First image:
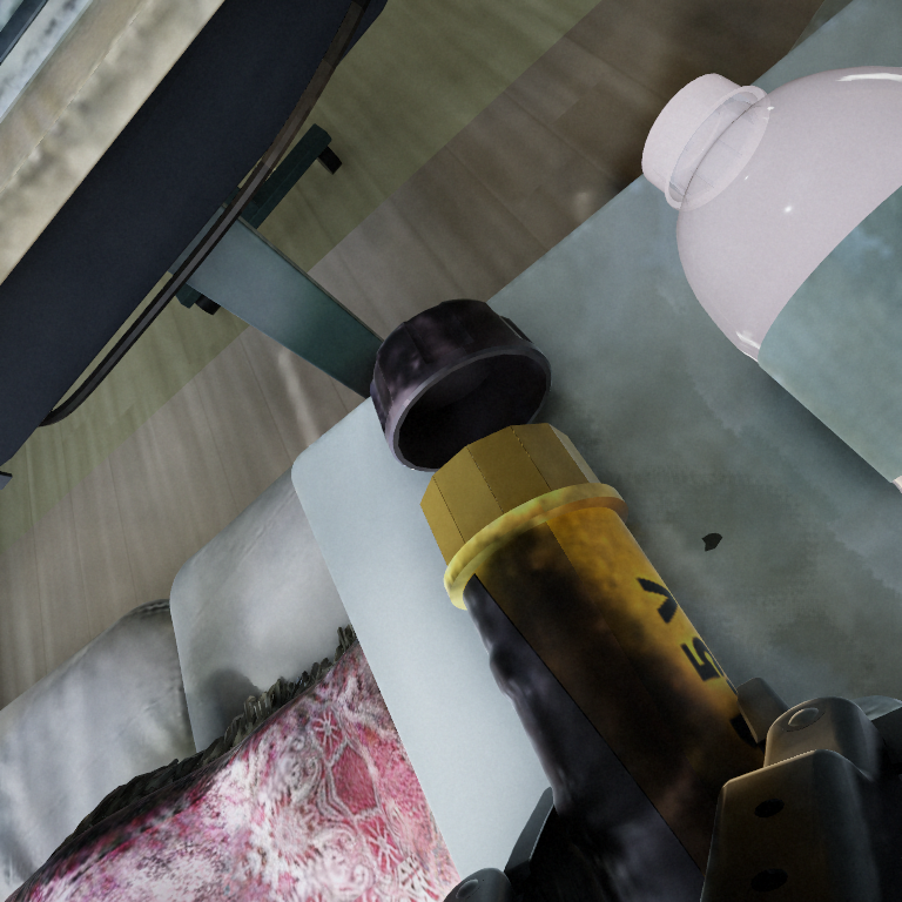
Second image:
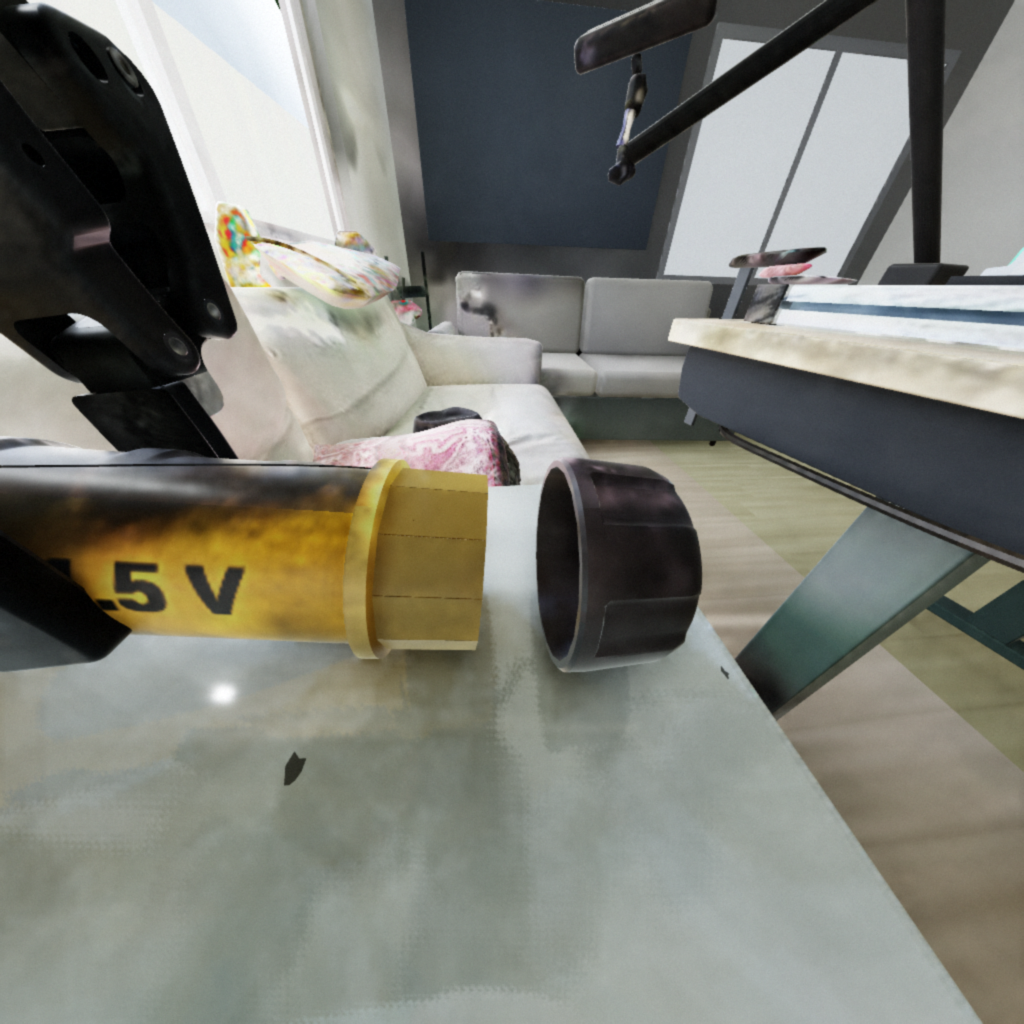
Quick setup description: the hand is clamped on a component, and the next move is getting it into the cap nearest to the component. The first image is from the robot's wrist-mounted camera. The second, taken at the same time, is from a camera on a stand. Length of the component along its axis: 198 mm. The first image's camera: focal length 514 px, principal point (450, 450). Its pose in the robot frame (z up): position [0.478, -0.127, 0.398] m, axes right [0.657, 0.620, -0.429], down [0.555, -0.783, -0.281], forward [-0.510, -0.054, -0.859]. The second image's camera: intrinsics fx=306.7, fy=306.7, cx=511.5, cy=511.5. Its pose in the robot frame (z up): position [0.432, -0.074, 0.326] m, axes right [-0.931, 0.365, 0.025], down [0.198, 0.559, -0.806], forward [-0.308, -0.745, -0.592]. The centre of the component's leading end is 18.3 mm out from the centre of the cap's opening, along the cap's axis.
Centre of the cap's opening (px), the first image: (474, 416)
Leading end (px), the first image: (496, 480)
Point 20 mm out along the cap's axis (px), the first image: (507, 470)
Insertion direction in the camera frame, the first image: [-0.42, -0.76, 0.50]
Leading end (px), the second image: (480, 558)
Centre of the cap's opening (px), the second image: (551, 559)
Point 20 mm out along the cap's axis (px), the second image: (473, 559)
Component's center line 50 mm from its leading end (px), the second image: (283, 549)
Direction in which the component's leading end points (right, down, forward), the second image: [0.99, 0.07, 0.13]
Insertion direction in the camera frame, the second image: [1.00, 0.01, 0.09]
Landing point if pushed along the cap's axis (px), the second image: (546, 558)
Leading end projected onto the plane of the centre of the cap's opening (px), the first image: (468, 432)
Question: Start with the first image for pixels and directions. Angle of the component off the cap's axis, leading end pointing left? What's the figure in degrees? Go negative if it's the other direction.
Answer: -0.6
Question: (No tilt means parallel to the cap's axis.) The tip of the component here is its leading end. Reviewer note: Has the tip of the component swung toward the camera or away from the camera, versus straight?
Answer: The tip has swung 4.0° away from the camera.
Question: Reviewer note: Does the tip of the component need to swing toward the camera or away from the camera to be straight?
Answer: The tip needs to swing 4.0° toward the camera.
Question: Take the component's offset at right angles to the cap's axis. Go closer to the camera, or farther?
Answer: Closer.
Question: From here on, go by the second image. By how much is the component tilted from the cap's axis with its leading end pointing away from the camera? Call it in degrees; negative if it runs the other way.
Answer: 3.0
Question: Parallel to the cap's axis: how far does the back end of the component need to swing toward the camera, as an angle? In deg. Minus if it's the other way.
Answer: -3.0
